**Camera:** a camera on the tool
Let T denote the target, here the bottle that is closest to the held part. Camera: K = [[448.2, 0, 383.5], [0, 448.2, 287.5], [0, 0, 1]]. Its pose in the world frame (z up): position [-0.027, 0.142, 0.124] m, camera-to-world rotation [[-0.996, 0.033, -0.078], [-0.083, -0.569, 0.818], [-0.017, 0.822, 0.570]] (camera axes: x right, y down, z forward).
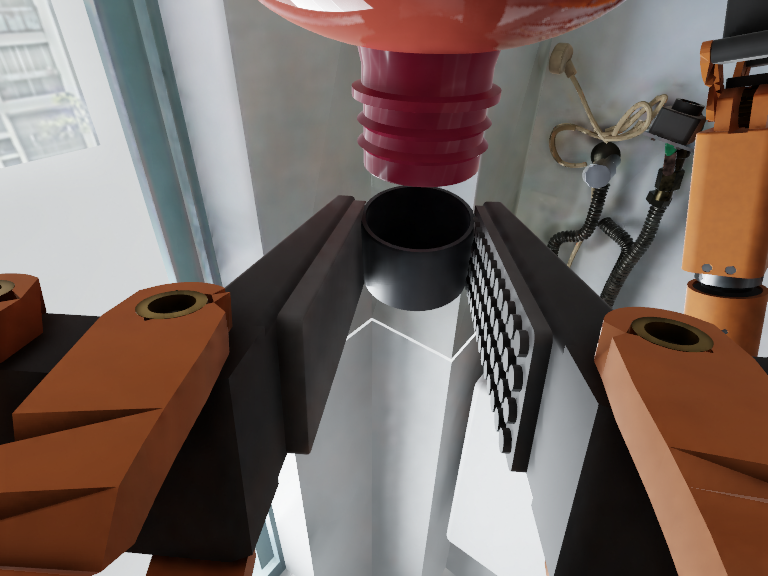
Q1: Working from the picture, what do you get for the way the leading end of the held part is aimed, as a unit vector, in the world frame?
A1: [0.03, -0.18, -0.98]
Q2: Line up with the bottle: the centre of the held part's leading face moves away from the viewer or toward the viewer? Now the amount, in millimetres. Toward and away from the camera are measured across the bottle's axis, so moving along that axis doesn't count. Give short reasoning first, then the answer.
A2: Leading end at (417, 215), bottle at (420, 166)
Gap along the axis ≈ 13.7 mm
Pushed straight on, it lands at (421, 154)
Its miss has a component of 11.7 px away from the viewer
Scale that way ≈ 1.67 px/mm
Offset = 11.7 / 1.67 = 7.0 mm
Answer: Toward, 7.0 mm
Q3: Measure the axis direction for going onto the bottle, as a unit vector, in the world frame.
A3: [0.00, 0.00, -1.00]
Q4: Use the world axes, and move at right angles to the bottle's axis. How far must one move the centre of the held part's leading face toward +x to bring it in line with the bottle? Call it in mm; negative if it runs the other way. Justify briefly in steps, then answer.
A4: Move to the right ≈ -0.1 mm, along [-0.99, -0.17, 0.00]
Move away from the viewer ≈ -7.0 mm, along [-0.17, 0.99, 0.00]
x: -0.1 × -0.99 + -7.0 × -0.17 = 1.3 mm
Answer: 1.3
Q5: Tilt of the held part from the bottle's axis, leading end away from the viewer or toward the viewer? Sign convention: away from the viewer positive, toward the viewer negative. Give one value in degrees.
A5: -10
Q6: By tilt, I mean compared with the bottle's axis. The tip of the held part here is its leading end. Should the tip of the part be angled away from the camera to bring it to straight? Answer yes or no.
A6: yes
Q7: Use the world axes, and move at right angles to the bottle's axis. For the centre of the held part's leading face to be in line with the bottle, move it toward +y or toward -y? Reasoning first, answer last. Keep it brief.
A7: Move to the right ≈ -0.1 mm, along [-0.99, -0.17, 0.00]
Move away from the viewer ≈ -7.0 mm, along [-0.17, 0.99, 0.00]
y: -0.1 × -0.17 + -7.0 × 0.99 = -6.9 mm
Answer: -y
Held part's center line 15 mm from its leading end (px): (414, 265)
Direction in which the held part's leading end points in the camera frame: [0.00, -0.71, -0.71]
